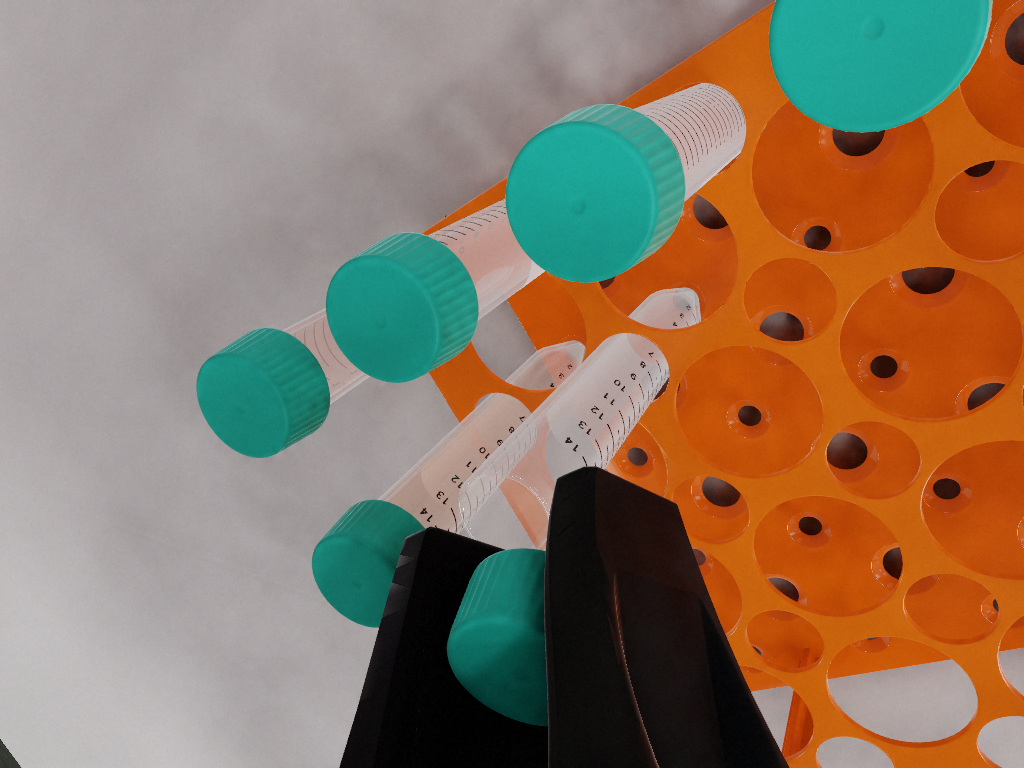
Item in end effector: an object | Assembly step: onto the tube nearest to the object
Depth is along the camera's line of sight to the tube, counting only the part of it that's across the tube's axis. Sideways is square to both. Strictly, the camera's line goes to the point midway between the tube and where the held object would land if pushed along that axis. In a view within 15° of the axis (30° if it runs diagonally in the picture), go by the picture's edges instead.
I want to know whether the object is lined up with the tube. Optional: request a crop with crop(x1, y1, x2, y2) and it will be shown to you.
crop(330, 348, 750, 768)
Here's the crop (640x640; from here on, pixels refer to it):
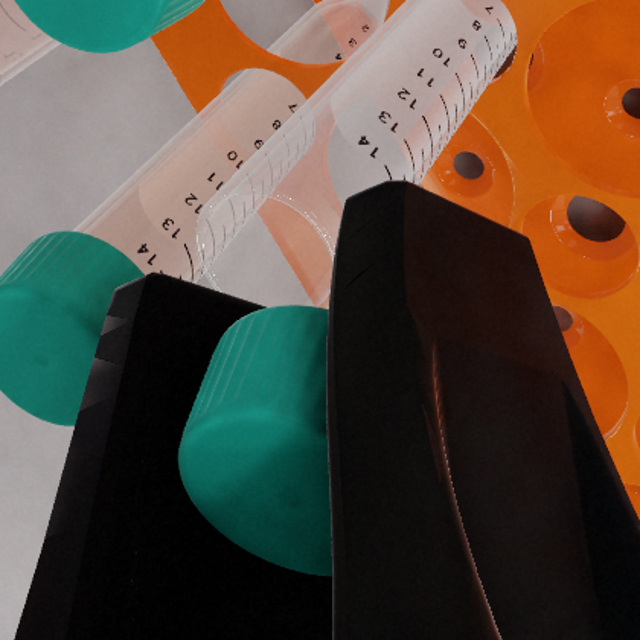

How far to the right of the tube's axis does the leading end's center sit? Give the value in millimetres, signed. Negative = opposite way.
+12.1

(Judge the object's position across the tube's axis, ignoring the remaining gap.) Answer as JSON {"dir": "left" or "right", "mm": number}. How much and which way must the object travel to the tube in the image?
{"dir": "left", "mm": 12.1}

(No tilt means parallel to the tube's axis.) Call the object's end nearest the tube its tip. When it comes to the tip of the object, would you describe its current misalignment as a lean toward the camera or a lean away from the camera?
Toward

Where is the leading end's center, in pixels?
(329, 395)

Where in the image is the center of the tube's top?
(266, 257)

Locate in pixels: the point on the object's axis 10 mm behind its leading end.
(294, 487)

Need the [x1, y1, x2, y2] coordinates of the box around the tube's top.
[195, 186, 342, 327]

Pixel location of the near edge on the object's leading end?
(384, 328)

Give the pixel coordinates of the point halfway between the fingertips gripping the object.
(304, 257)

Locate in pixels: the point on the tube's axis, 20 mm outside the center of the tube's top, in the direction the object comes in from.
(169, 377)

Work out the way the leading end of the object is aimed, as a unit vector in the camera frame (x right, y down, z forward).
[0.32, -0.53, 0.78]

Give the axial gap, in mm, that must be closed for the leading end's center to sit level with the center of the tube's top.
15.1 mm

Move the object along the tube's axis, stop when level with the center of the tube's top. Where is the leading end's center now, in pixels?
(389, 299)

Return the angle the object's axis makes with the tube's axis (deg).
10°

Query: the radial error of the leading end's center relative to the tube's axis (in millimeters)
13.2 mm
